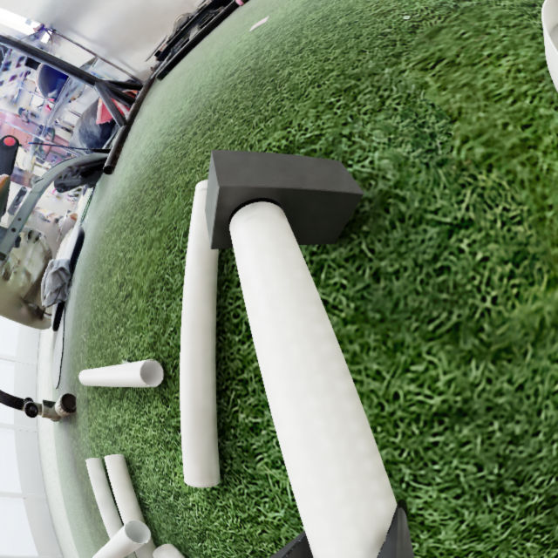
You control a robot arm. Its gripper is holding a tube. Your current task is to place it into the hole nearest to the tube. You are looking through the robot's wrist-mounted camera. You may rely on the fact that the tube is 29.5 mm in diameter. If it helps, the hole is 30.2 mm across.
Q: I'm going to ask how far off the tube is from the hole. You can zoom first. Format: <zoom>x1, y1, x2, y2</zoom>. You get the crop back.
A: <zoom>70, 160, 360, 450</zoom>
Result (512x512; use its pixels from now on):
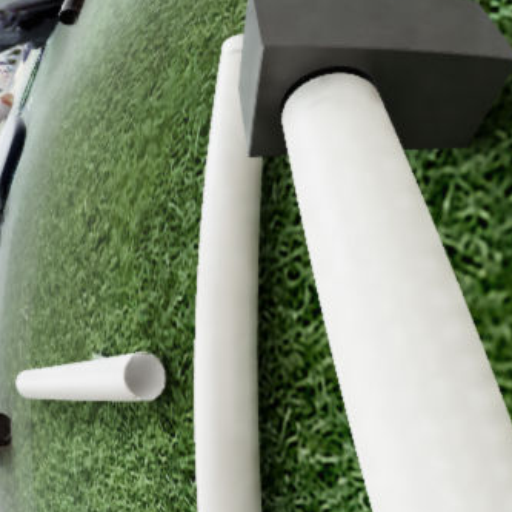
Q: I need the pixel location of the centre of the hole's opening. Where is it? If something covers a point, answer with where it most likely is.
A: [329, 105]
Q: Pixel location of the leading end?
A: [332, 113]
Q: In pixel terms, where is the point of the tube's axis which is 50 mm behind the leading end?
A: [376, 255]
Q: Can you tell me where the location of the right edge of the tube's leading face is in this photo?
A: [380, 99]
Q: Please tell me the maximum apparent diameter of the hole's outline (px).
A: 101 px
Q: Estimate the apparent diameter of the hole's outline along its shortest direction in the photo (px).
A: 69 px
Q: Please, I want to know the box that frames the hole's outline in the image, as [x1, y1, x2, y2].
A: [279, 66, 378, 139]
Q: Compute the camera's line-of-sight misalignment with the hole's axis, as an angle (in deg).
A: 47°
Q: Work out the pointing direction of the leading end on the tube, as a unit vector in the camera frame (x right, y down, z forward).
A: [-0.25, -0.77, 0.59]
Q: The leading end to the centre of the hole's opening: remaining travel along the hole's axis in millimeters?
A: 4.1 mm
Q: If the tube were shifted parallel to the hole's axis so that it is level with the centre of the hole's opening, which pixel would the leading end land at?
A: [329, 104]
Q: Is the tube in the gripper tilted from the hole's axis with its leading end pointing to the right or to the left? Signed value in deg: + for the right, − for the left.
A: 0
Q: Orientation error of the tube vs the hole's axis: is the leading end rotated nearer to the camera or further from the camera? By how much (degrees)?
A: further, 6°
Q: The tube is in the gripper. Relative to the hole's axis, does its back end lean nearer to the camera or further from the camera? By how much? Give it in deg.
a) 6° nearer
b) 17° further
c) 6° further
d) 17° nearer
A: a
